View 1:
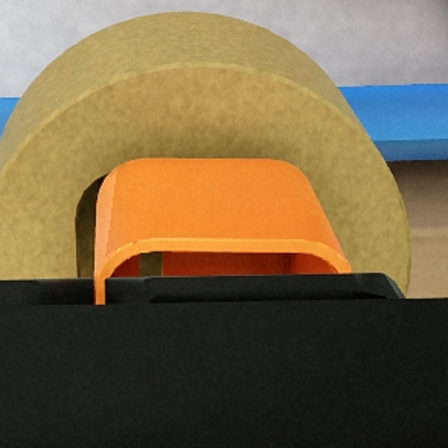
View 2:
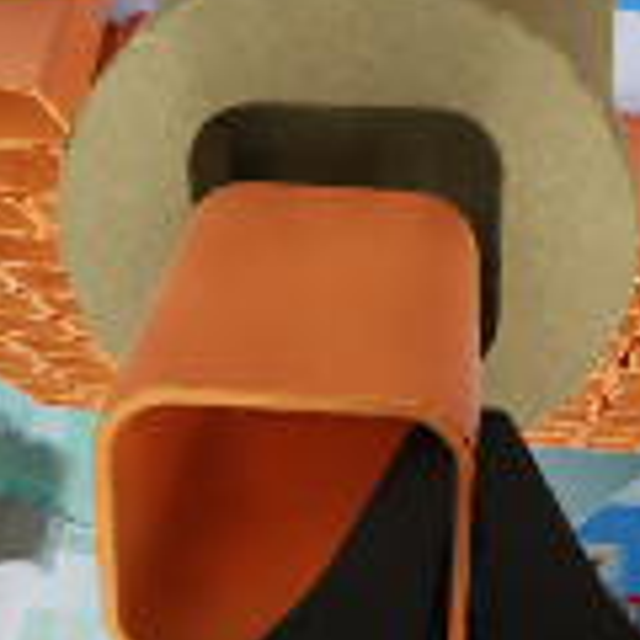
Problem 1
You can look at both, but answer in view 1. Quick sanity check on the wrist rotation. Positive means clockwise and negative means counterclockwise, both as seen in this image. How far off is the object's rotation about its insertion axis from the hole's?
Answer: 2°
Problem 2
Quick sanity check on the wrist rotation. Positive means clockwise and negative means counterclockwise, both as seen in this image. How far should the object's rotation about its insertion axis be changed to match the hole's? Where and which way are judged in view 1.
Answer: -2°
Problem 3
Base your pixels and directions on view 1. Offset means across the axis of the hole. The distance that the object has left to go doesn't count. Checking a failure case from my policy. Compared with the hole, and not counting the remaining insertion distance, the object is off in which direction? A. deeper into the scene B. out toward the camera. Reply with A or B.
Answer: B
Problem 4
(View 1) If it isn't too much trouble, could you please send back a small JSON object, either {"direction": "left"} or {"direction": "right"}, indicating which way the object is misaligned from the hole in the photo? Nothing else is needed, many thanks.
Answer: {"direction": "right"}
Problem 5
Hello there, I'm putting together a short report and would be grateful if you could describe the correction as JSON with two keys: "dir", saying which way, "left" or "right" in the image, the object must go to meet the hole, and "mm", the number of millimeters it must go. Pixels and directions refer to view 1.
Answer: {"dir": "left", "mm": 2.1}
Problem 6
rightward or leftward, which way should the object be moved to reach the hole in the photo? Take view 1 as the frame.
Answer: leftward
